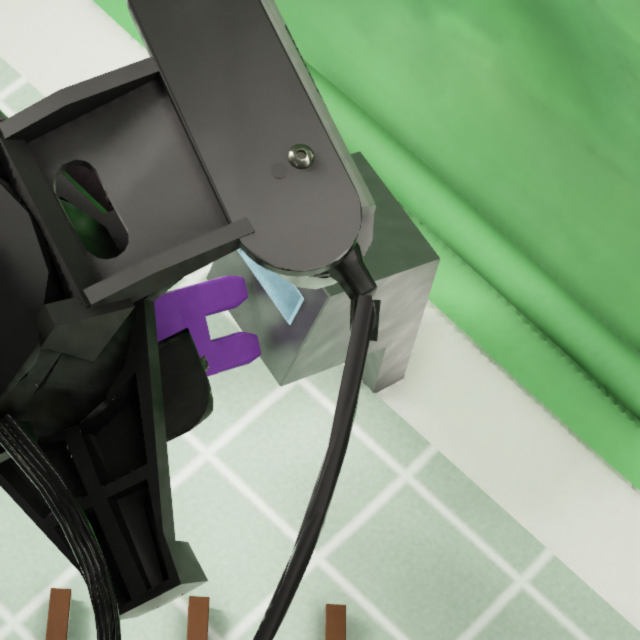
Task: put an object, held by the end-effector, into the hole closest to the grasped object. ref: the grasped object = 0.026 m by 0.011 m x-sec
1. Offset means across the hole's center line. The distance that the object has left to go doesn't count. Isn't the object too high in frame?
No
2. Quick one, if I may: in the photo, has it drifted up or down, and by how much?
Down, 9.8 mm
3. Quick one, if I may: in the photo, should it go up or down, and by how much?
Up, 9.8 mm
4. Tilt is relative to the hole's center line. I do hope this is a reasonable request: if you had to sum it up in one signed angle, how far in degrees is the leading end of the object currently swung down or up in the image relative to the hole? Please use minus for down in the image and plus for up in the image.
-2°
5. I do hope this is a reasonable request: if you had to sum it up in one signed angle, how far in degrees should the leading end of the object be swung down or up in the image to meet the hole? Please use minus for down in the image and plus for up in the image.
+2°
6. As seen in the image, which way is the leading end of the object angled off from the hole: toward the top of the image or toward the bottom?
bottom
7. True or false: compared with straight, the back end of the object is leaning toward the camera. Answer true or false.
true
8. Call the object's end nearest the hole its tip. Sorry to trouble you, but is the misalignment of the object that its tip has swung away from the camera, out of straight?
Yes
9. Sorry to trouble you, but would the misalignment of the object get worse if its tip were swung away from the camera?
Yes
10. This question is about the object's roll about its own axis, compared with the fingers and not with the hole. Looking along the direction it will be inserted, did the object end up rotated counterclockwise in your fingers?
No
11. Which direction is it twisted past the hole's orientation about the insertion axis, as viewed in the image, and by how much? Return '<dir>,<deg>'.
clockwise,35
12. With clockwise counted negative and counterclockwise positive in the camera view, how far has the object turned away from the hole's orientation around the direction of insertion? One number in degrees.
-35°
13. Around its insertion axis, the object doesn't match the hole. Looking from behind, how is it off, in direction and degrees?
Clockwise by 35°
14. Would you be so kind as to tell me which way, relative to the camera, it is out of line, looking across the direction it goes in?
Away from the camera
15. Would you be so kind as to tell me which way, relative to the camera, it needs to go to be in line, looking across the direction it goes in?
Toward the camera
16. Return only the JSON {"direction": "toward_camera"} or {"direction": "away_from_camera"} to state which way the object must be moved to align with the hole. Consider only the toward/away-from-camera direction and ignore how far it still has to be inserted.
{"direction": "toward_camera"}
